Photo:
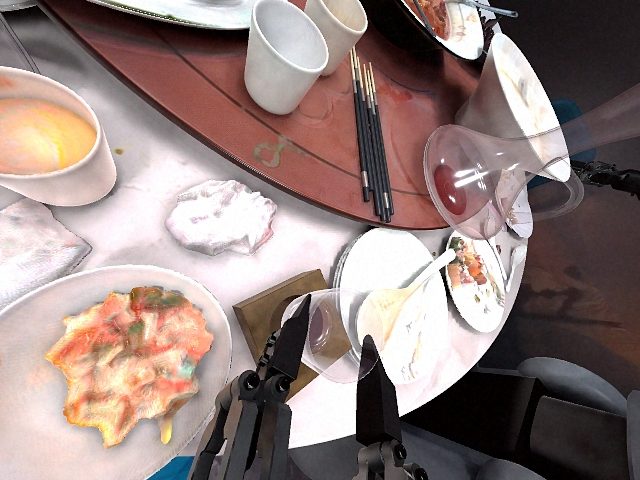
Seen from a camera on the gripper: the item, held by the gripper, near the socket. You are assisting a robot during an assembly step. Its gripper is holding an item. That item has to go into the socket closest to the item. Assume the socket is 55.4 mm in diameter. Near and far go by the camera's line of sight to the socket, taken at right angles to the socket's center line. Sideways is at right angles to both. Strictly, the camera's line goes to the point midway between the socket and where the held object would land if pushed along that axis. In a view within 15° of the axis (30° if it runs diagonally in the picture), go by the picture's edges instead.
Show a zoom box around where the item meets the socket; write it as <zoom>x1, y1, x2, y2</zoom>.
<zoom>250, 250, 390, 390</zoom>
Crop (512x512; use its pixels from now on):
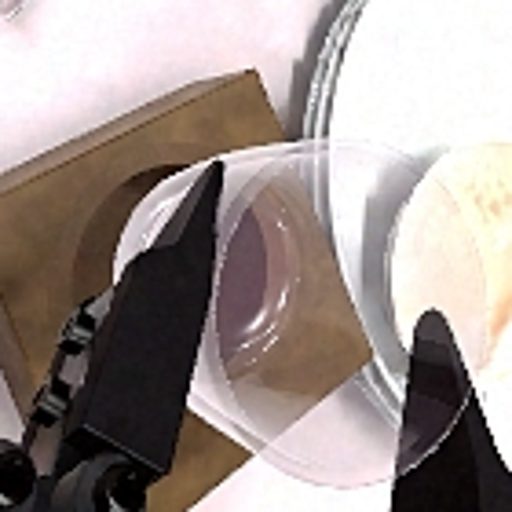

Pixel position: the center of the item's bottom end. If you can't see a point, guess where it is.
(211, 269)

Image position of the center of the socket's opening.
(175, 273)

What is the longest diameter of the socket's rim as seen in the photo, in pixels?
229 px

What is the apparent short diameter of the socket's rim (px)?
192 px

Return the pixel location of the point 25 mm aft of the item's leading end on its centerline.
(253, 279)

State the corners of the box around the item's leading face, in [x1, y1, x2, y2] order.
[112, 165, 302, 381]

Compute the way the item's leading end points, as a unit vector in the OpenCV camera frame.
[-0.40, 0.25, 0.88]

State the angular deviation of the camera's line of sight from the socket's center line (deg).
25 degrees

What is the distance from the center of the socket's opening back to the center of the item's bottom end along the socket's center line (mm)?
20.0 mm

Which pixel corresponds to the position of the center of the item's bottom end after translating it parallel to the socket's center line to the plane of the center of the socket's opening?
(177, 262)

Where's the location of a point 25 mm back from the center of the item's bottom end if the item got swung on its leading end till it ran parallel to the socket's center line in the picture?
(263, 281)
